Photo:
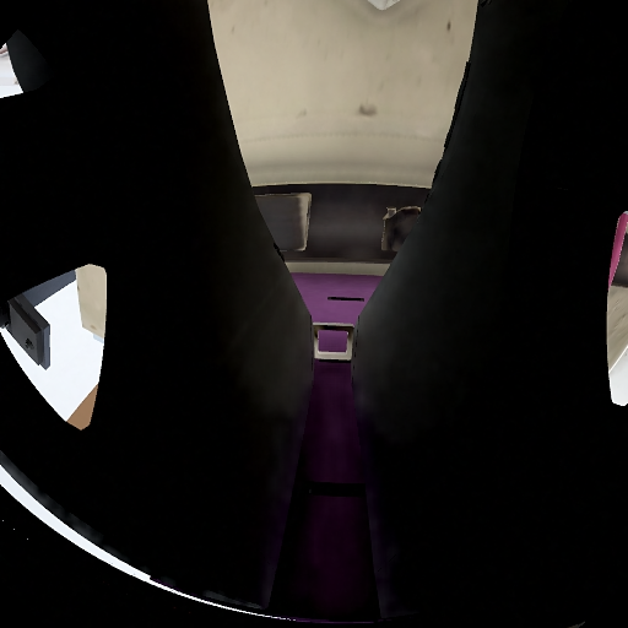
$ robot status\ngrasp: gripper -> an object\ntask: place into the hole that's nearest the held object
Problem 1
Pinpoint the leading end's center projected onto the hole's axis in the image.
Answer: [346, 352]
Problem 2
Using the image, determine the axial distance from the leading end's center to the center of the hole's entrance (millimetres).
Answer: 3.1
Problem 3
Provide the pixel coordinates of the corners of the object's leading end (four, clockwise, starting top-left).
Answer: [312, 355], [351, 357], [351, 360], [312, 358]
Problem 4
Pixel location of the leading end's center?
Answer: [331, 357]
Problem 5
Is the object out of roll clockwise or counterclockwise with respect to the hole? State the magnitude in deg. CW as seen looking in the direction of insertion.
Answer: 1° counterclockwise
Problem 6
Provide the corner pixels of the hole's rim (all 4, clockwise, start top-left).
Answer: [325, 356], [366, 358], [366, 363], [324, 361]
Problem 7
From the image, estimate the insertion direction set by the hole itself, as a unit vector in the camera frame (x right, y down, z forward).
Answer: [0.01, 0.88, 0.48]
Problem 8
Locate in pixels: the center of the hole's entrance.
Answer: [345, 359]
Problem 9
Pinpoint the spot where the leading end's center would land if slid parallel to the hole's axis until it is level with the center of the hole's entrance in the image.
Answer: [331, 364]
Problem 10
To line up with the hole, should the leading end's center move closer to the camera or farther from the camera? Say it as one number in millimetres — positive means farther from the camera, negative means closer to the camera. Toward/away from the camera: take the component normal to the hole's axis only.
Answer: 3.2
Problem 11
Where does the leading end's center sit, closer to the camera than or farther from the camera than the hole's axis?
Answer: Closer
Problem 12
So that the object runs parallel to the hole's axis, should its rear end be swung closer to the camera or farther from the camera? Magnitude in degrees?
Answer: 2° closer
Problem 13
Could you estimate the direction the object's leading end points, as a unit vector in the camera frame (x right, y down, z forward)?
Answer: [0.00, 0.89, 0.46]
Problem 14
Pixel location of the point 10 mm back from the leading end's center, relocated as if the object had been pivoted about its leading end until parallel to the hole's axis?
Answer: [332, 333]
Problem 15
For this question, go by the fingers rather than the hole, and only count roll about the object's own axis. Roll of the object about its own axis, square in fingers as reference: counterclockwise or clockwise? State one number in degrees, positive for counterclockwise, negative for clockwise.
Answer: -1
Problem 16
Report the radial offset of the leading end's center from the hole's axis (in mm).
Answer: 5.9
